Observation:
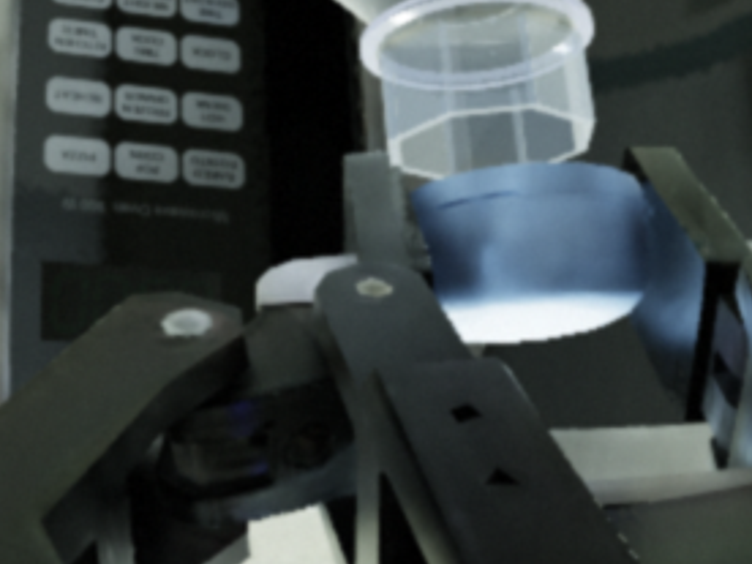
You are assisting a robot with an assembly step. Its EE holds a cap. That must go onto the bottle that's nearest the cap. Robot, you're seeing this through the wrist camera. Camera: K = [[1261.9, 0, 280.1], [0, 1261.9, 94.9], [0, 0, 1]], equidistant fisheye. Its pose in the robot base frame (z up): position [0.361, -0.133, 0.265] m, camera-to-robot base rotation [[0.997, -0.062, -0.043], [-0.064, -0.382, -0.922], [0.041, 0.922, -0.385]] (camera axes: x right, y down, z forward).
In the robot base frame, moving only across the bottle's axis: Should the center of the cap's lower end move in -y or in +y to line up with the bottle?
+y
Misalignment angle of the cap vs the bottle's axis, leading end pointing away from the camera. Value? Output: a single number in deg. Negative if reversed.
0.4
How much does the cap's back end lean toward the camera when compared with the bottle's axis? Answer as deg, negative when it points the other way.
0.4
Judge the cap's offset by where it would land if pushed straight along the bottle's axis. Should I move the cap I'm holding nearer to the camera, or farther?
I should move it nearer.
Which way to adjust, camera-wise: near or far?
Near.
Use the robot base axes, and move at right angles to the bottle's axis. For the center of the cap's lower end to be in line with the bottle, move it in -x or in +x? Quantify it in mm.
-x, 3.9 mm
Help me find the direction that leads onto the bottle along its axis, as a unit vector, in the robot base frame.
[0.00, 0.00, -1.00]
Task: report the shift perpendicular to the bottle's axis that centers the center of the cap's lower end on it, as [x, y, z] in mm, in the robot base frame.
[-3.9, 9.5, 0.0]
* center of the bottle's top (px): x=490, y=146
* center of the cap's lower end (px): x=517, y=201
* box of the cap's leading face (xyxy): [393, 159, 640, 236]
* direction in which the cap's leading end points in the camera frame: [-0.02, -0.92, 0.39]
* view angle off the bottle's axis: 70.4°
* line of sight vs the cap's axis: 72.6°
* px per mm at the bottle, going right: 8.0
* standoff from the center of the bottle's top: 4.4 mm
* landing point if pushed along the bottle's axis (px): x=513, y=169
